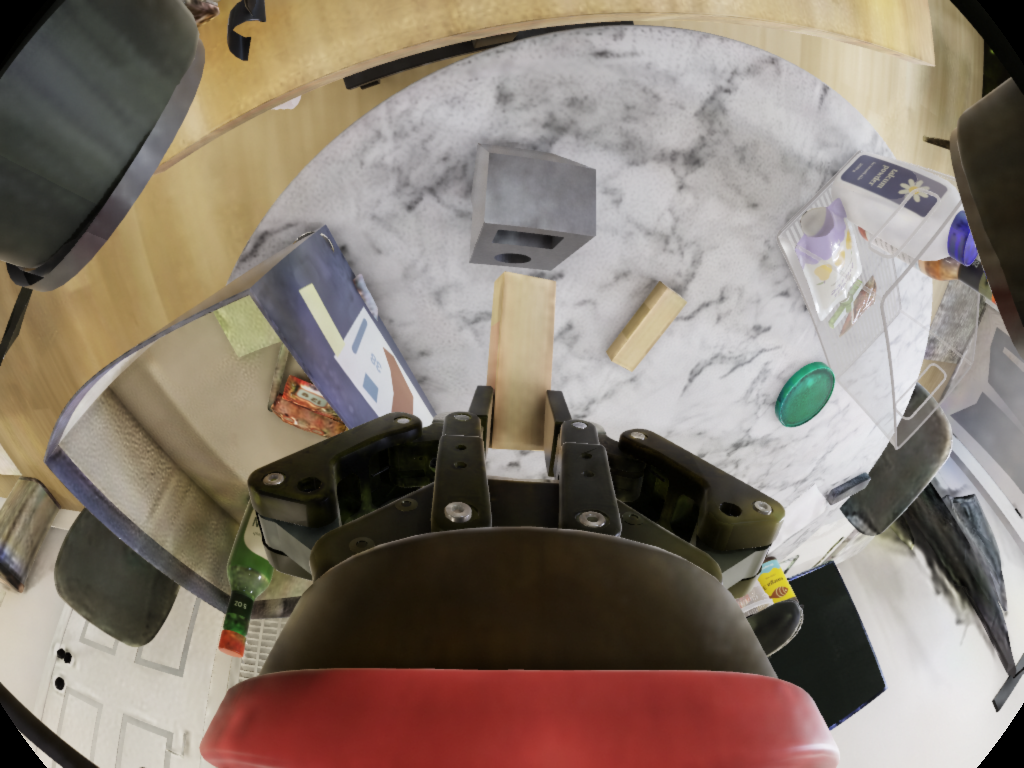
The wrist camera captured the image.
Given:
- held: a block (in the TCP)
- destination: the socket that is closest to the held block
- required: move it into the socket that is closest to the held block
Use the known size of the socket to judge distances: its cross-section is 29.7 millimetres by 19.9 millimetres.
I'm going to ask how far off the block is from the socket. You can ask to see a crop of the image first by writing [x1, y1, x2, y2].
[340, 130, 720, 510]
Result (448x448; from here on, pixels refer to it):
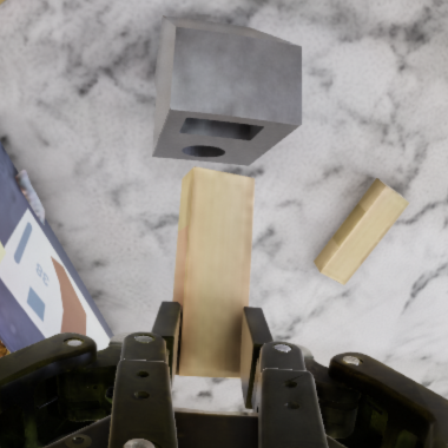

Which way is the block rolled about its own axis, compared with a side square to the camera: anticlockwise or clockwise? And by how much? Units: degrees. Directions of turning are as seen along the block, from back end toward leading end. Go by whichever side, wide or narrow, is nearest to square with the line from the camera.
clockwise, 20 degrees

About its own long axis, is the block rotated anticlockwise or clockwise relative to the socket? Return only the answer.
clockwise

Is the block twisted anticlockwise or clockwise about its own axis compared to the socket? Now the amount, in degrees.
clockwise, 8 degrees

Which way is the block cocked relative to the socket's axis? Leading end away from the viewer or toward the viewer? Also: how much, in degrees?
away, 7 degrees

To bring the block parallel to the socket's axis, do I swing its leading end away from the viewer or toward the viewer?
toward

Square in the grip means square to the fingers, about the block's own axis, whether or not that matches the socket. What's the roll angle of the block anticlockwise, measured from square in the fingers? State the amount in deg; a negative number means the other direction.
-18

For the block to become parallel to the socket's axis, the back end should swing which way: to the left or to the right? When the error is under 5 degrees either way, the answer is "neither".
neither

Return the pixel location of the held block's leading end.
(218, 177)

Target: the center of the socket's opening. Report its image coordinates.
(220, 129)

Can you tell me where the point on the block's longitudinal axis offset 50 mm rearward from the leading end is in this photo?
(209, 309)

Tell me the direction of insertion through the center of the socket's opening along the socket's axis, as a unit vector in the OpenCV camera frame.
[0.05, -1.00, -0.03]

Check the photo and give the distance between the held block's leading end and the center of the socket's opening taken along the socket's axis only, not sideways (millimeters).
19.6 mm

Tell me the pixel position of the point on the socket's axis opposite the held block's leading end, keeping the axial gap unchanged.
(218, 178)

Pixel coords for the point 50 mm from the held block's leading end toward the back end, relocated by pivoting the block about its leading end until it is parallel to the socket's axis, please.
(211, 309)

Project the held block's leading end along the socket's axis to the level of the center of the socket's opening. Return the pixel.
(220, 129)
